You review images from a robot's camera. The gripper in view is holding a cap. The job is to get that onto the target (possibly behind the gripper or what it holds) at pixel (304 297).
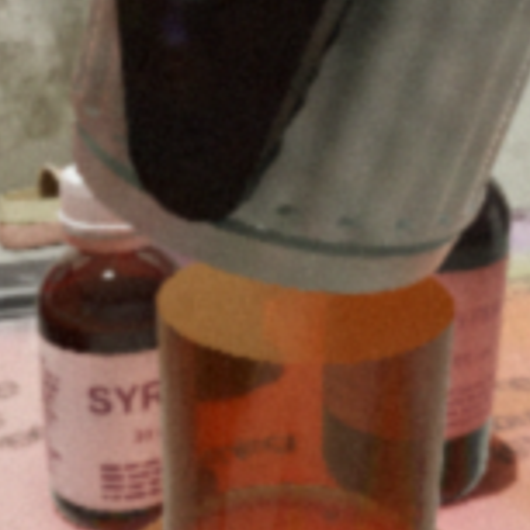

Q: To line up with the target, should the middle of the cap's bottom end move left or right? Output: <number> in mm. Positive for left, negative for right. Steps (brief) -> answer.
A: Leading end at [261, 189], target at [304, 297]
Gap along the axis ≈ 8.6 mm
Pushed straight on, it lands at [260, 288]
Its miss has a component of 44.4 px left
Scale that way ≈ 12.19 px/mm
Offset = 44.4 / 12.19 = 3.6 mm
Final answer: -3.6

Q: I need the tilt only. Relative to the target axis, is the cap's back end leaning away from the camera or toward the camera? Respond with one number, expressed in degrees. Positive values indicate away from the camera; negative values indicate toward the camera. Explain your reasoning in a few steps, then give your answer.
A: If it were straight, the cap would be seen about 72° from end-on
It's seen about 66° from end-on
Its back end leans 72 - 66 = 6° toward the camera, so its leading end points away from the camera
Final answer: -6

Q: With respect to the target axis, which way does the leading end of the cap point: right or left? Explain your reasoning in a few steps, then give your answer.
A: Leading end at [261, 189]
10 mm back along its center line: [296, 73]
If it were straight, that would be at [262, 64]
The difference has a component of 34.3 px right
At about 13.21 px/mm, that's 34.3 / 13.21 = 2.6 mm
Its back end leans asin(2.6 / 10) = 15° that way, so its leading end points left
Final answer: Left

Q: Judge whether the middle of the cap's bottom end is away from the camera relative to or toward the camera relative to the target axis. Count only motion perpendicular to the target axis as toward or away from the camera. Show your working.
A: Leading end at [261, 189], target at [304, 297]
Gap along the axis ≈ 8.6 mm
Pushed straight on, it lands at [260, 288]
Its miss has a component of 8.3 px away from the camera
Scale that way ≈ 4.77 px/mm
Offset = 8.3 / 4.77 = 1.7 mm
Final answer: Away

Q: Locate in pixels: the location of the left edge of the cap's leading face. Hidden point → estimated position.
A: [72, 140]

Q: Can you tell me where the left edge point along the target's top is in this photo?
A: [155, 294]

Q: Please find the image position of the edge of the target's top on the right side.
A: [455, 300]

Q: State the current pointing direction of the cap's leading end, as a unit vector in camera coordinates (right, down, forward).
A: [-0.24, 0.84, 0.49]

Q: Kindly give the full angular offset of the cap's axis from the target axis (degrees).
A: 17 deg
